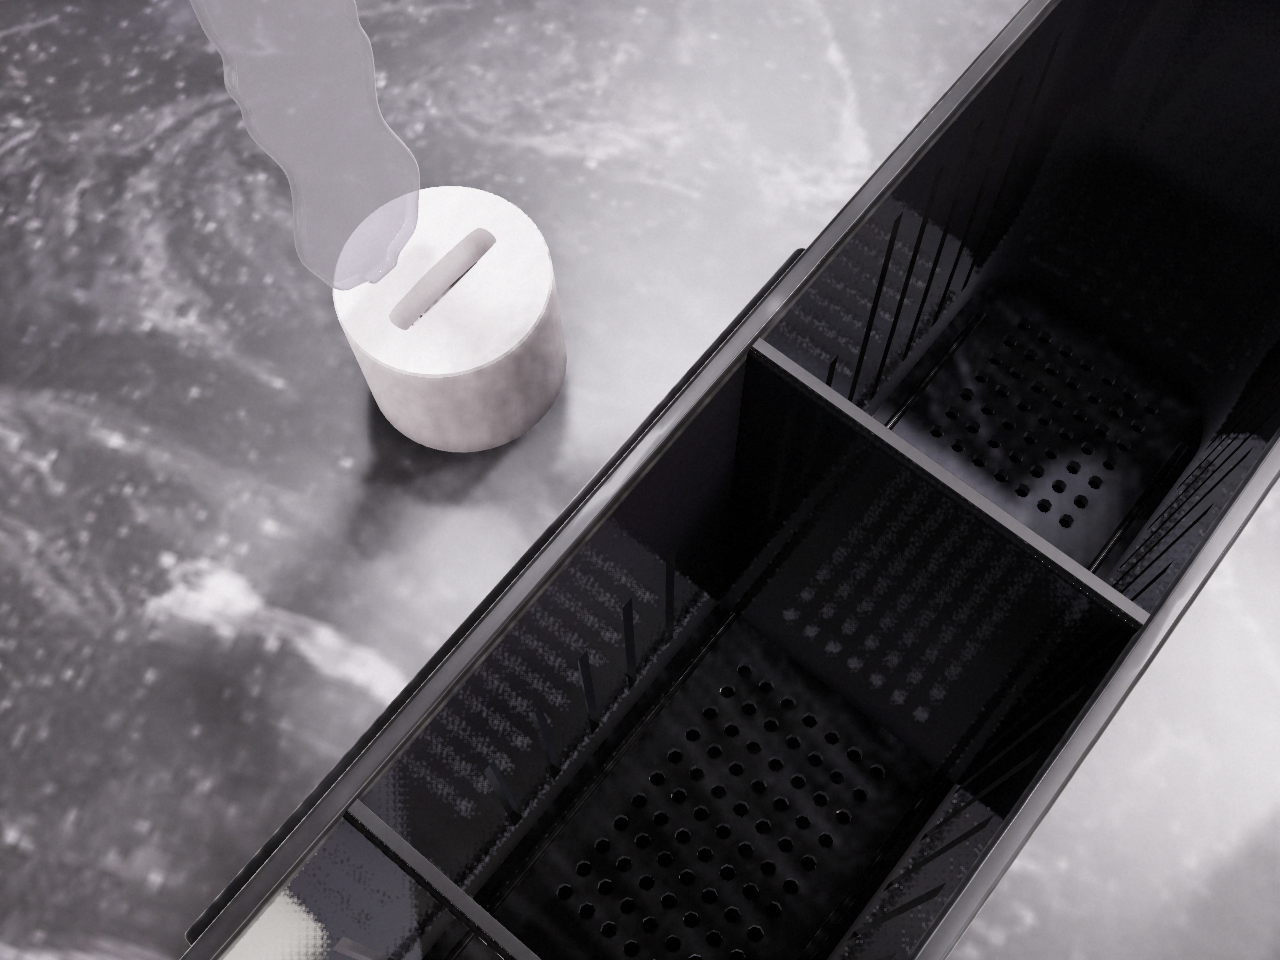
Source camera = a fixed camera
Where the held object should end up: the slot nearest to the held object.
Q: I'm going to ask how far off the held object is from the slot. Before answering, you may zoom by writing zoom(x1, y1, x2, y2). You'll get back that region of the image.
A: zoom(120, 0, 650, 530)
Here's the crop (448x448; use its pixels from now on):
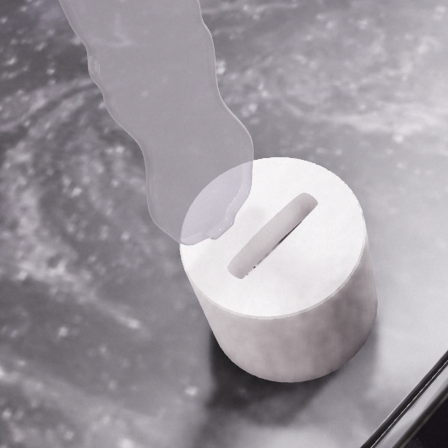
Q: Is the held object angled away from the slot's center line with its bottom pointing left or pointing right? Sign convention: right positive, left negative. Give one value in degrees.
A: 1
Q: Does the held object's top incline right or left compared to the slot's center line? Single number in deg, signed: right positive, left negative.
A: -1
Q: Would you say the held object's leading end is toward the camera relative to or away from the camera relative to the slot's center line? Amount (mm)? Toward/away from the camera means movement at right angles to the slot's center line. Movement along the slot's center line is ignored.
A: 3.7 mm away
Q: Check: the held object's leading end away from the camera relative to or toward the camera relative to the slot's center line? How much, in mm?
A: 3.7 mm away
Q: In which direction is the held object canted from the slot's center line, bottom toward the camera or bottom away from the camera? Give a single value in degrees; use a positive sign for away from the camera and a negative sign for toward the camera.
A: -11
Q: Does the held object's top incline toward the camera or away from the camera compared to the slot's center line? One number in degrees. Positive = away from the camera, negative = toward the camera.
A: 11
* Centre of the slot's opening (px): (272,234)
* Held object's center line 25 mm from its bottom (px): (189,151)
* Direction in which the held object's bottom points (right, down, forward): [0.12, 0.54, 0.83]
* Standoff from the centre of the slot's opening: 1.2 mm
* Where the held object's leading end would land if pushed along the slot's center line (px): (223,235)
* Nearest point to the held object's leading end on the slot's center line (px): (271,231)
